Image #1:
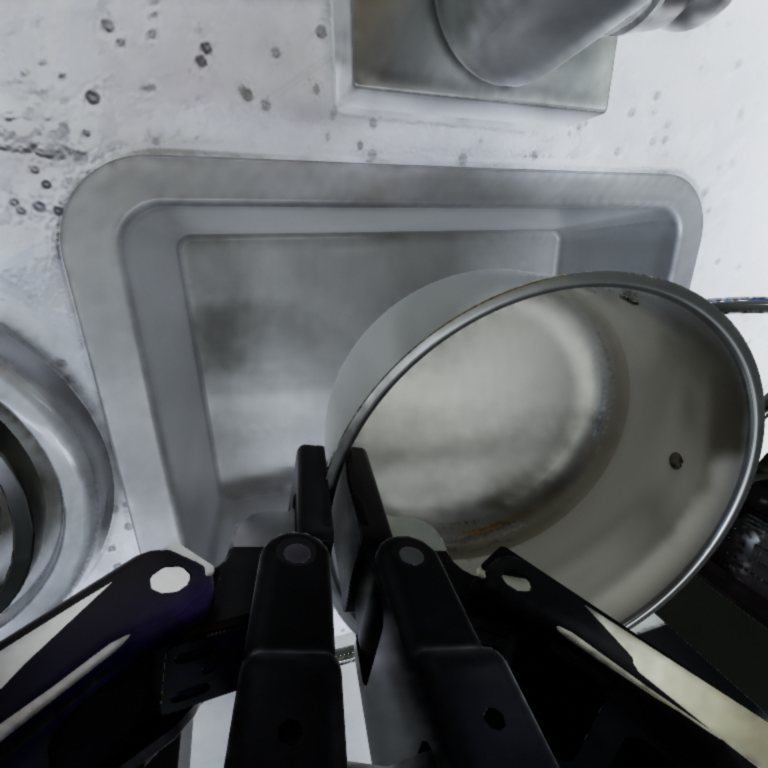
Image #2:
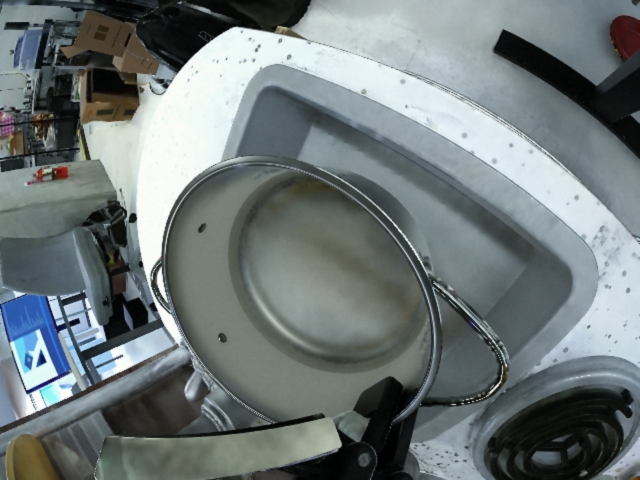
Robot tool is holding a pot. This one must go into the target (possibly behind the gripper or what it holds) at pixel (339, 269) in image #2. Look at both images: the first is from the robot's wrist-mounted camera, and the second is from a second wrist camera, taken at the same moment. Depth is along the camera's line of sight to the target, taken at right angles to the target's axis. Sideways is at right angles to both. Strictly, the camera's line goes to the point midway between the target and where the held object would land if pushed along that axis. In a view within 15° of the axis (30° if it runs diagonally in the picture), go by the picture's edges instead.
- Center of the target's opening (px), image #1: [452, 406]
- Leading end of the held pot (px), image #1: [470, 416]
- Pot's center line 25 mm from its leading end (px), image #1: [496, 447]
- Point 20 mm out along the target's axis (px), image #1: [476, 425]
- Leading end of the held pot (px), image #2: [326, 273]
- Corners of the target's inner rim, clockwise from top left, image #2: [261, 79], [583, 281], [405, 435], [206, 256]
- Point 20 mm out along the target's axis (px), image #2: [322, 280]
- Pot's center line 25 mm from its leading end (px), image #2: [306, 292]
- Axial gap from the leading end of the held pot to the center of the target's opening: 12 mm
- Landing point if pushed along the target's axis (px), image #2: [337, 267]
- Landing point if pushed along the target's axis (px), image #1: [455, 405]

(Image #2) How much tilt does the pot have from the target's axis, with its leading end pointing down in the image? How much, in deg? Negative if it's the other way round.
-7

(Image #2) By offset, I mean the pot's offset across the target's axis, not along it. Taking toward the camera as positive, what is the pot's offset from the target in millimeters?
-1 mm

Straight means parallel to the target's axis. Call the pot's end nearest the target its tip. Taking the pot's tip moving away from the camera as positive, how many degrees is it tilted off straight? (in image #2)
5°

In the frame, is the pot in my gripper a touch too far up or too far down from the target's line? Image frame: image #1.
up
